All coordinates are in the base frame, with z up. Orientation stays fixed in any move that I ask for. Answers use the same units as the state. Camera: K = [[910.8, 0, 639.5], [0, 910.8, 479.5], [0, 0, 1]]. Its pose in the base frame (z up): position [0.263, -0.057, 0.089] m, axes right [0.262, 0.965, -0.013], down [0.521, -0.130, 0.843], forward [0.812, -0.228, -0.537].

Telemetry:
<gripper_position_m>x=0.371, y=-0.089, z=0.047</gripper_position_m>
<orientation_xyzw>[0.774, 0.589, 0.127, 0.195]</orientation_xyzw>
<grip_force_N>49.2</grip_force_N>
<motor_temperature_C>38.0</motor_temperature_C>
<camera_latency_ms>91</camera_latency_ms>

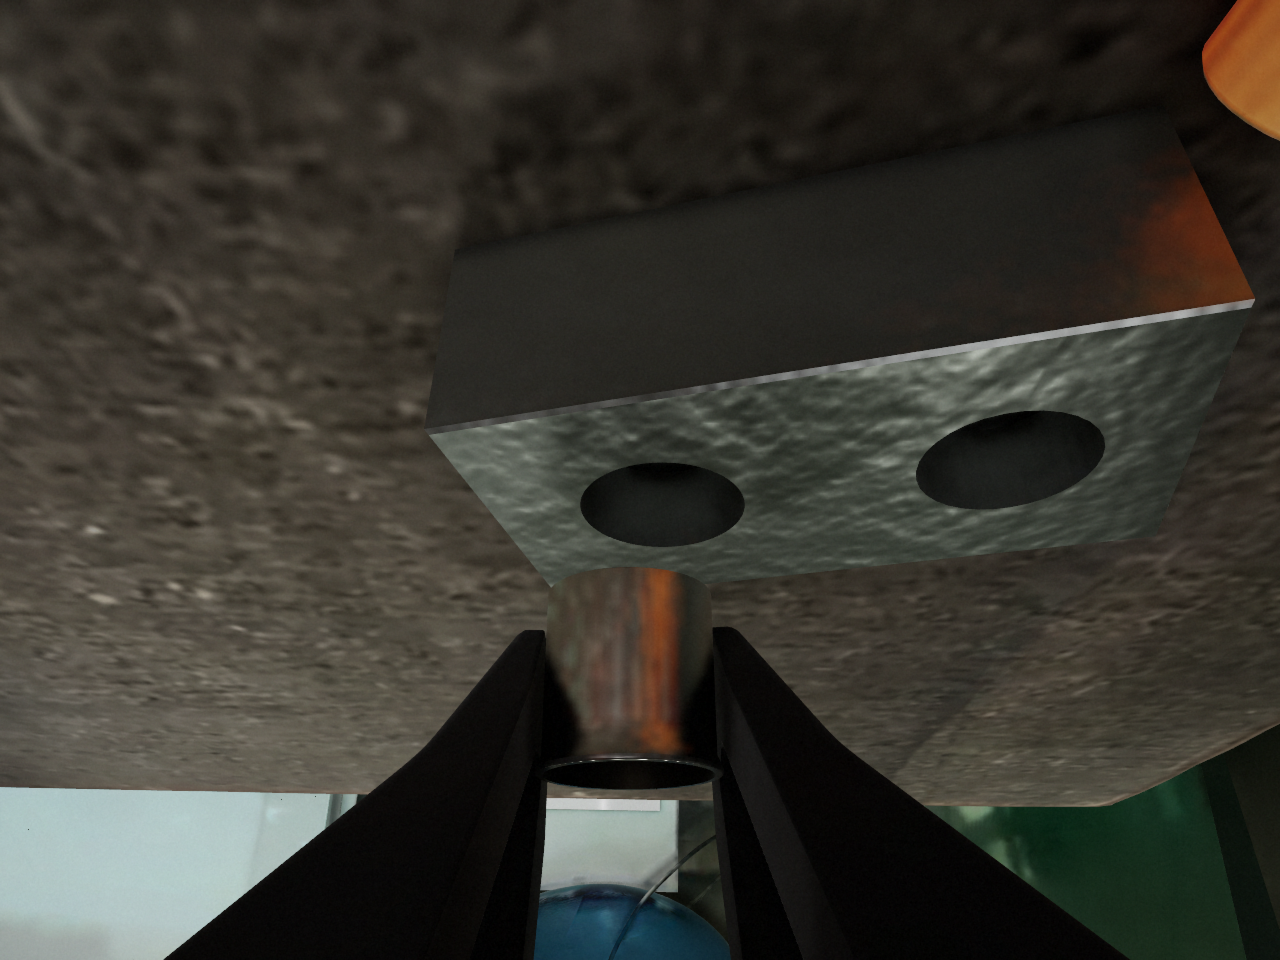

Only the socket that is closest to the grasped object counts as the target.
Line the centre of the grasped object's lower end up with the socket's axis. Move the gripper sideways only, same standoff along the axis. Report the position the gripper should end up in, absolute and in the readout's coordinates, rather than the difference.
x=0.375, y=-0.086, z=0.047
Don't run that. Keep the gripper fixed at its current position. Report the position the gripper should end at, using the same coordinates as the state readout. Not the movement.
x=0.371, y=-0.089, z=0.047
